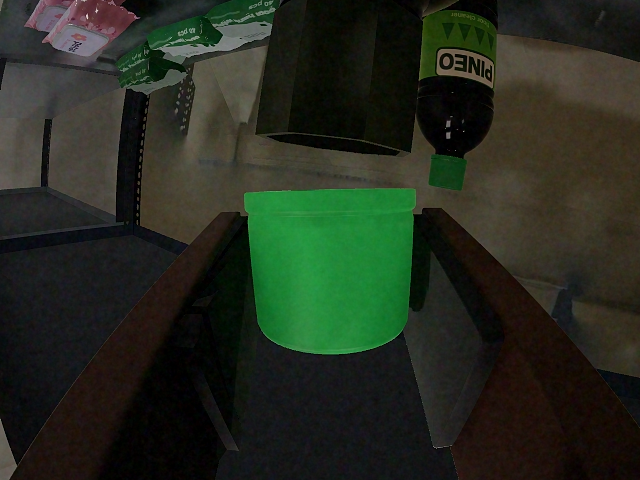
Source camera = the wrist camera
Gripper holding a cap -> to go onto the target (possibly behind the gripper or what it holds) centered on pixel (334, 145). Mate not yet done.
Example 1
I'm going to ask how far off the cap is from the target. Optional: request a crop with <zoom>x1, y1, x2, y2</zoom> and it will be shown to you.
<zoom>130, 90, 470, 430</zoom>
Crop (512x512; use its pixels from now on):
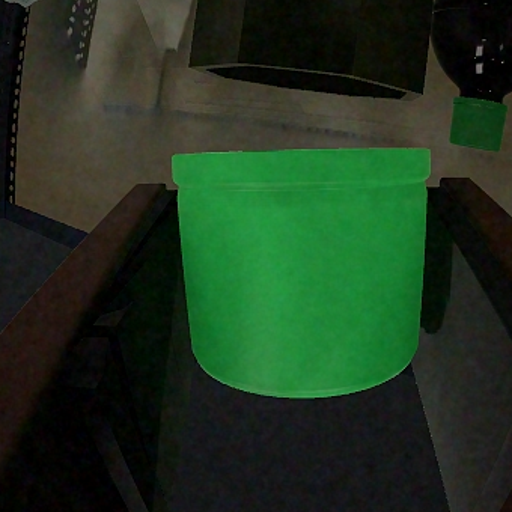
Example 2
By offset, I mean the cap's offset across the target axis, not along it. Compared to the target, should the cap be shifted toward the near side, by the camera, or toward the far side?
Toward the near side, 6 mm.
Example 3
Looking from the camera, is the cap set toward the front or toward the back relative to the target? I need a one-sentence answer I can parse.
It is set toward the back.
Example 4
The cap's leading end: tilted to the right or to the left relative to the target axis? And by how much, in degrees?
9° left
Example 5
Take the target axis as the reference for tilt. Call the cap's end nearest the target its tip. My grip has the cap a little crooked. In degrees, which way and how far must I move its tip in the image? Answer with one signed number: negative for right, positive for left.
-9°
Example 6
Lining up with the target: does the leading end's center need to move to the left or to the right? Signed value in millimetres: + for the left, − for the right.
0
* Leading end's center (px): (301, 149)
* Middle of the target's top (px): (307, 83)
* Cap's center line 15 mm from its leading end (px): (303, 273)
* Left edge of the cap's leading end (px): (175, 154)
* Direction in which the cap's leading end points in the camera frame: [-0.03, -0.99, -0.16]
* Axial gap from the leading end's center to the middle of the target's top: 7 mm
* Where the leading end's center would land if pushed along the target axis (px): (308, 88)
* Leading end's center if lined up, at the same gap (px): (298, 152)
